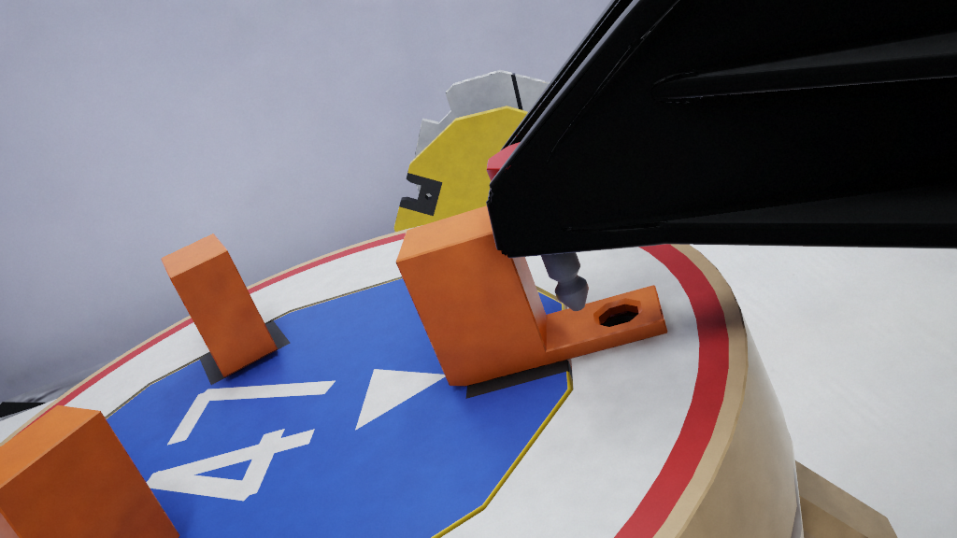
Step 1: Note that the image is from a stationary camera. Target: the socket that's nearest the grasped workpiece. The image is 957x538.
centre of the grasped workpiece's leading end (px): (578, 308)
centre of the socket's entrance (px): (617, 312)
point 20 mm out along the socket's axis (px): (587, 218)
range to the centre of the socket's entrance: 16.4 cm
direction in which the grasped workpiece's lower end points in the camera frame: [0.36, 0.85, 0.39]
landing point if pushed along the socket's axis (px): (588, 335)
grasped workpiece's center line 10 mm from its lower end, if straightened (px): (562, 261)
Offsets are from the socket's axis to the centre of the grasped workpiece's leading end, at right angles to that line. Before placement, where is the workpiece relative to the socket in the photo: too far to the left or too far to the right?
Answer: It's too far to the left.
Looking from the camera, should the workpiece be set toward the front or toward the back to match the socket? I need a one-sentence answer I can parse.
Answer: It should be set toward the back.
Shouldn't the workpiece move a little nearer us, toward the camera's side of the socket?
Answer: No
